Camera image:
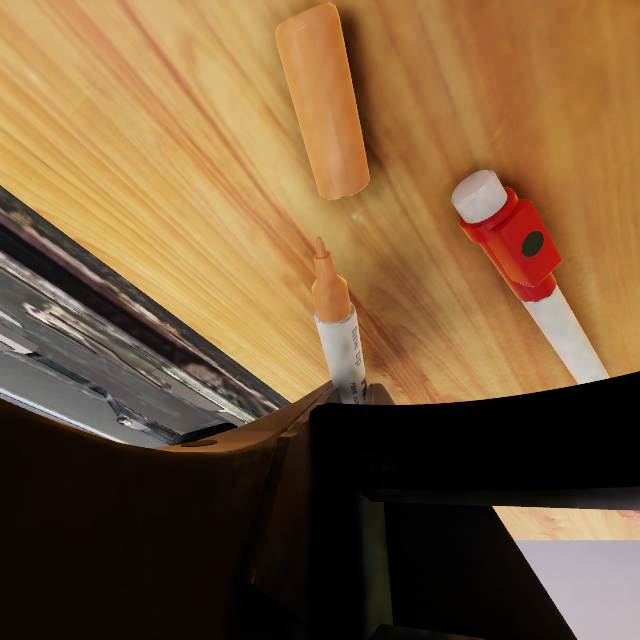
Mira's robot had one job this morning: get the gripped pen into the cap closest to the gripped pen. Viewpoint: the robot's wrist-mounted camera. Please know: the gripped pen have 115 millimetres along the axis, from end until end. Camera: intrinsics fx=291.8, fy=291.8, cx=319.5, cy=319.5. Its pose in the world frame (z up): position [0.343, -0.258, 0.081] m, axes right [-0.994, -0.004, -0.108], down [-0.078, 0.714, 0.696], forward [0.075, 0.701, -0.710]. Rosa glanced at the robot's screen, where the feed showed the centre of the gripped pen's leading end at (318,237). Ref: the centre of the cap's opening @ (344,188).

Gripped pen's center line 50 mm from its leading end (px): (345,365)
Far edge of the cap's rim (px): (341,181)
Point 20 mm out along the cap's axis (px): (360,256)
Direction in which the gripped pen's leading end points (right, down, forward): [-0.19, -0.74, -0.65]
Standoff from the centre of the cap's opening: 6.7 mm
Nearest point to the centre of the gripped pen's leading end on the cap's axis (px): (350,213)
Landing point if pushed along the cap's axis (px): (310,211)
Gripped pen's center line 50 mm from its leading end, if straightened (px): (359,360)
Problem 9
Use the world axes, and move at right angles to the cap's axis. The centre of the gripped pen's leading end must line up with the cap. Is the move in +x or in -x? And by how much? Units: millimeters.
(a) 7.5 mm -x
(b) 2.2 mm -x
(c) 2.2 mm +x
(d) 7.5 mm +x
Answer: a
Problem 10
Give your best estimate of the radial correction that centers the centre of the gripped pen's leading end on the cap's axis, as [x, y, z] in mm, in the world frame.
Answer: [-7.5, -2.3, -9.0]
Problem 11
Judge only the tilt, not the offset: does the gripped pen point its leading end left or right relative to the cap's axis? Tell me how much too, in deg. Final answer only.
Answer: Right, 5.8°
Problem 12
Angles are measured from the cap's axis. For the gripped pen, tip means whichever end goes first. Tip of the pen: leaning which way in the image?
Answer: Right
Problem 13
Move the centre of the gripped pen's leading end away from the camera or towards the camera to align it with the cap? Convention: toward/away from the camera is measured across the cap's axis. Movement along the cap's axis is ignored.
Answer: Away
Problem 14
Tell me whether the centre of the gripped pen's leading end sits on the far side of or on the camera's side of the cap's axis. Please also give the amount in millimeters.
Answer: Camera's side, 7.4 mm
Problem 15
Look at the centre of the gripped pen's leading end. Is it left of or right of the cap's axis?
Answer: Left
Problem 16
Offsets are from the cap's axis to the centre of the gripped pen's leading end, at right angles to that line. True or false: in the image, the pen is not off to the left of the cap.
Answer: False
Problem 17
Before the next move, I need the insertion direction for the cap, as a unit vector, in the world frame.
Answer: [0.30, -0.96, 0.00]
